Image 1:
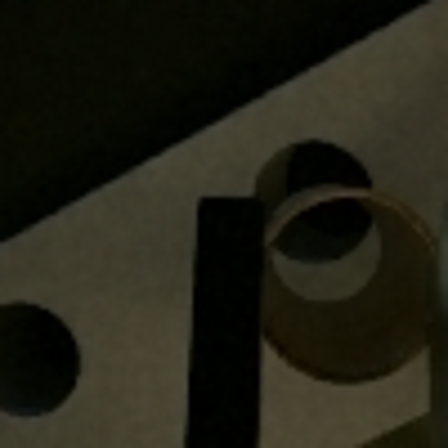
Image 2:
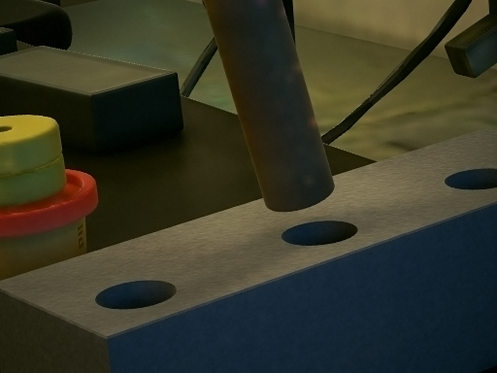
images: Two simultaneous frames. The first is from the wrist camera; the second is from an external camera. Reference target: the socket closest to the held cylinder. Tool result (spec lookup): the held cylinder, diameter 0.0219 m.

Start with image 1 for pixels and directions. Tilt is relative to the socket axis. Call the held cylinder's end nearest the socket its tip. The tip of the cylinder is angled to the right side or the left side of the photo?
It is angled to the left side.

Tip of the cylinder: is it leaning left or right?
Left.

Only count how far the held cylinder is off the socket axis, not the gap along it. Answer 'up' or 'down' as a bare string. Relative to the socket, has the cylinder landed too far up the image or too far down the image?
down

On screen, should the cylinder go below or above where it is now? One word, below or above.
above

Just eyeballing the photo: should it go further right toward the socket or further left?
It should go further left.

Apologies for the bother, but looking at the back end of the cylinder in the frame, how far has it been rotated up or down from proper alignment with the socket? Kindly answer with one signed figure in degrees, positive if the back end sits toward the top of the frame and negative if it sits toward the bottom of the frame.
+6°

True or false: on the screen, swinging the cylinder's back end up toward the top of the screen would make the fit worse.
True
